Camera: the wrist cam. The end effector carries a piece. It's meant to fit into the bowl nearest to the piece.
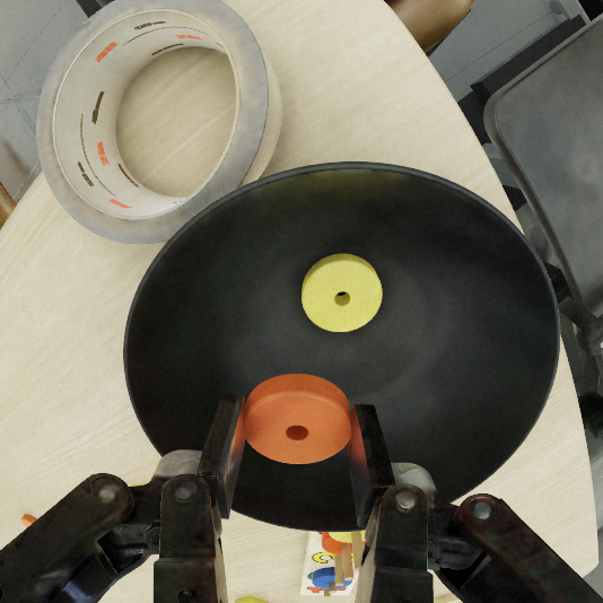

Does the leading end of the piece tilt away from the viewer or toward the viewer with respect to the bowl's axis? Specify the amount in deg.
toward, 4°
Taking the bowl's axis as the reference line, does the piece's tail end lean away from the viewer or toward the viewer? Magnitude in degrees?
away, 4°
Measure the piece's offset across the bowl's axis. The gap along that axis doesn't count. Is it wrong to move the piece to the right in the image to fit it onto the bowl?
No
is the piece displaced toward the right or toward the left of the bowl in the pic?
toward the left
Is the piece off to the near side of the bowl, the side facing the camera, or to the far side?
near
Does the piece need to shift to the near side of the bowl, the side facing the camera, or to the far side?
far
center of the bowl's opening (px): (351, 413)
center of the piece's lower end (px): (297, 411)
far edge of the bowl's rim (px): (348, 530)
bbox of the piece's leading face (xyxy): [245, 371, 350, 444]
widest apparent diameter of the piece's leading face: 104 px
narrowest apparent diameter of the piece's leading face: 72 px
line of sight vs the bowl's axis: 42°
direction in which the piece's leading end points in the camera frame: [-0.01, -0.40, 0.92]
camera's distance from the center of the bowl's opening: 13.5 cm
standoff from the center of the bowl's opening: 2.2 mm
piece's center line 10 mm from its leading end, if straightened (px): (296, 430)
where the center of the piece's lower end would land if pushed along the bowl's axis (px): (298, 407)
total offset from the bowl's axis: 19.4 mm
